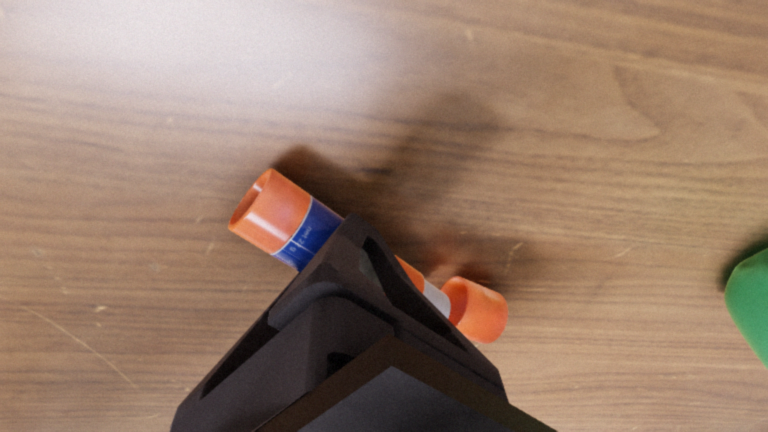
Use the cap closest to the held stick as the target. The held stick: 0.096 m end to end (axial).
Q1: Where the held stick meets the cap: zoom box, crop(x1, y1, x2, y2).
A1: crop(220, 82, 570, 432)
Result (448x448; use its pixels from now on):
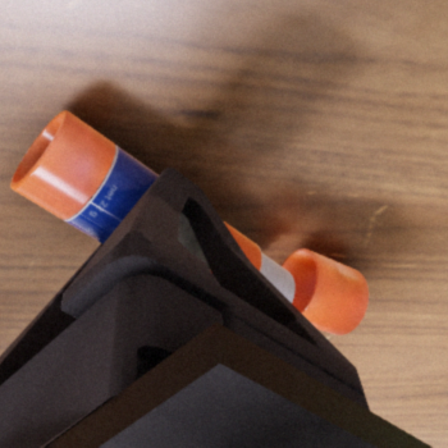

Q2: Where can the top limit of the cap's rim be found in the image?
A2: (304, 250)

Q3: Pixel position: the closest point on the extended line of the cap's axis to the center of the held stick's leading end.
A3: (270, 274)

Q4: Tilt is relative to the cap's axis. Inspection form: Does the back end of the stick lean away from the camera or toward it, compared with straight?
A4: The back end leans 6° toward the camera.

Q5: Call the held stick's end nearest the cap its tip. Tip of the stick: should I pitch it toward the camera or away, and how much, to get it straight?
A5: Toward, 6°

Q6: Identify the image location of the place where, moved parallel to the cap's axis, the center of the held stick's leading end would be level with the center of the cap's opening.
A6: (294, 308)

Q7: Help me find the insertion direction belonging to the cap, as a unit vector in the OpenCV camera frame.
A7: [0.85, 0.37, 0.37]

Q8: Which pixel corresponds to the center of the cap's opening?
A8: (294, 283)

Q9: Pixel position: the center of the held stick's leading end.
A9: (269, 299)

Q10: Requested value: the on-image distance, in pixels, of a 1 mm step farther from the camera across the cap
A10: 1.5

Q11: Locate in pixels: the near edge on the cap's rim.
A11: (314, 289)

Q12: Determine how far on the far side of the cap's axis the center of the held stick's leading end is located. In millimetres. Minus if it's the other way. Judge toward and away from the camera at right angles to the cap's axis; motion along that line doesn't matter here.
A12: -4.7

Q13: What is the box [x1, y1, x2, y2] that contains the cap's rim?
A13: [274, 250, 316, 316]

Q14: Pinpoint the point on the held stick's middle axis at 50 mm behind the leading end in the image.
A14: (162, 229)

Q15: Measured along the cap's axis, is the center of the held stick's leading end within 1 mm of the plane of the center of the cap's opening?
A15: no

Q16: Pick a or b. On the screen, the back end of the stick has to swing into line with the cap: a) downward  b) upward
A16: a

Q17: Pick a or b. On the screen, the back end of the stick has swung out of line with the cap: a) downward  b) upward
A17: b

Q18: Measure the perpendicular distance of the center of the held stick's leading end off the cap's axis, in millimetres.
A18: 9.8 mm
